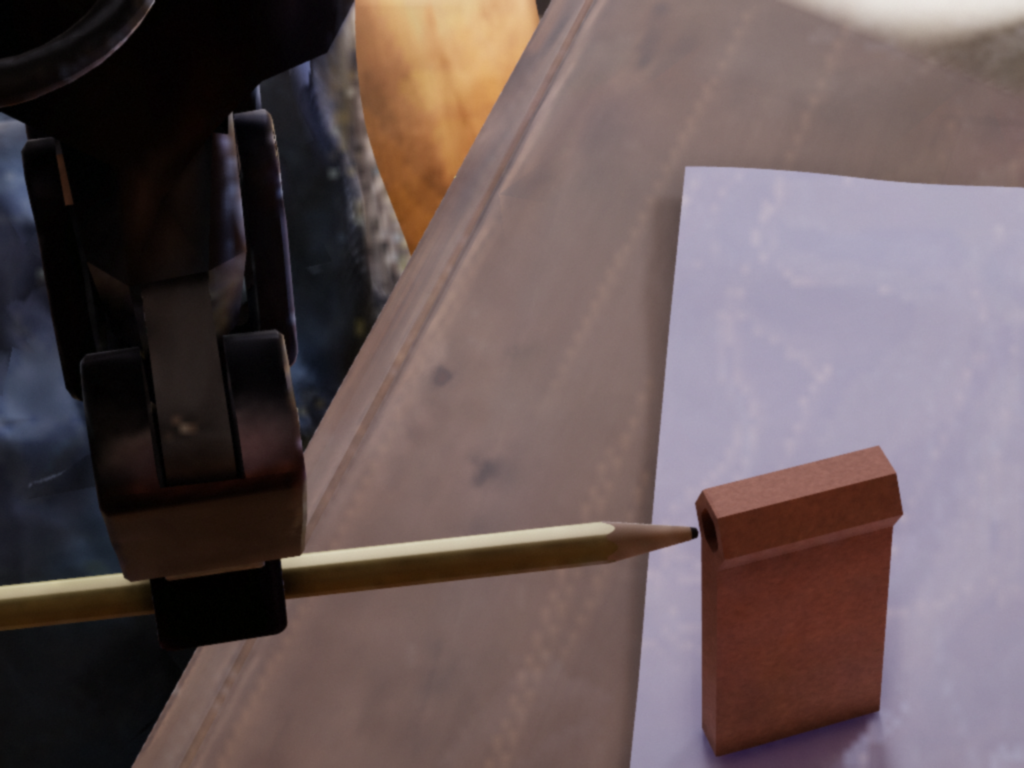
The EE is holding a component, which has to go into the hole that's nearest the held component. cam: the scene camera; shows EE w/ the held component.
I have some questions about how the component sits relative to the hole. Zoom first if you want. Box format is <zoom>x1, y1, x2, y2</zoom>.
<zoom>540, 410, 750, 620</zoom>
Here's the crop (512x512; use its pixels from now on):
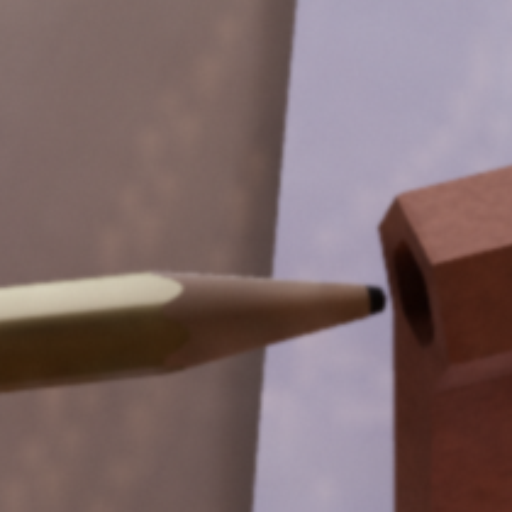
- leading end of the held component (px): (387, 298)
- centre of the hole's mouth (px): (413, 295)
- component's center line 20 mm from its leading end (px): (116, 328)
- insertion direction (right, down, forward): [0.96, -0.23, 0.19]
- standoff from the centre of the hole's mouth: 1.8 mm
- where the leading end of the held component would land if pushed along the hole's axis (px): (411, 292)
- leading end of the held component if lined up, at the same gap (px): (389, 301)
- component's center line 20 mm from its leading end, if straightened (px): (123, 365)
